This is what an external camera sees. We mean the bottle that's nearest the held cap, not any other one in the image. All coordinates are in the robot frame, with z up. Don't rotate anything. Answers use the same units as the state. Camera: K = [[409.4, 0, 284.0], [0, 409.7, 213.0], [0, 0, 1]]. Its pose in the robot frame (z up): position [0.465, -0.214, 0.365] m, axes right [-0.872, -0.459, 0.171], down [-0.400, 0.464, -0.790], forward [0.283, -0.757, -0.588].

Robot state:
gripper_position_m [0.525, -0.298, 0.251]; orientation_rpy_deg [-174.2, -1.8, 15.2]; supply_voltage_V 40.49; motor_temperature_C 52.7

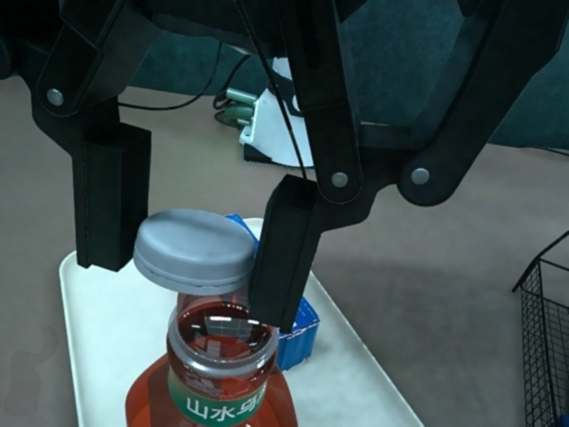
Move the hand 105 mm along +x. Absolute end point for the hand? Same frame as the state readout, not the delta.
[0.630, -0.298, 0.251]

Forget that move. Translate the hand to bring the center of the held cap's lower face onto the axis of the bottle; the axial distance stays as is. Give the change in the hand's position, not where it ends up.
[-0.015, 0.000, 0.000]

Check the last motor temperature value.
52.7 C
